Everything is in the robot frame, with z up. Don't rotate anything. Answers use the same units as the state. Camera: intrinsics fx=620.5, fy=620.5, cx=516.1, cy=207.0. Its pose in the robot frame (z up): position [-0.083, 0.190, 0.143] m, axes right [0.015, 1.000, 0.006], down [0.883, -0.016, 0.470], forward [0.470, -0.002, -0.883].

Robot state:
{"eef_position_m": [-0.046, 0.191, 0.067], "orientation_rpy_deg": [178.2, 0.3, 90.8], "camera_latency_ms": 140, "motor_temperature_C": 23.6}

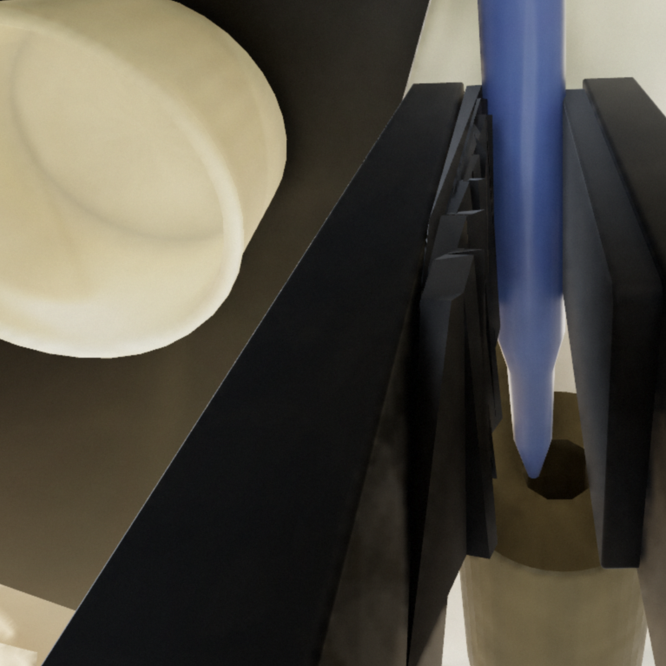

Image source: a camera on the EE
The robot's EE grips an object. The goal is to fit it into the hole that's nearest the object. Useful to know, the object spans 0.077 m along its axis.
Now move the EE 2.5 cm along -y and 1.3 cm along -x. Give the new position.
[-0.059, 0.166, 0.067]
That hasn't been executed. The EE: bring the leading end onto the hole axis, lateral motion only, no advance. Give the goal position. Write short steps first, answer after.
Now at [-0.046, 0.191, 0.067]
Move by [0.000, 0.004, -0.004]
x: -0.046 + 0.000 = -0.046
y: 0.191 + 0.004 = 0.195
z: 0.067 - 0.004 = 0.063
Answer: [-0.046, 0.195, 0.063]
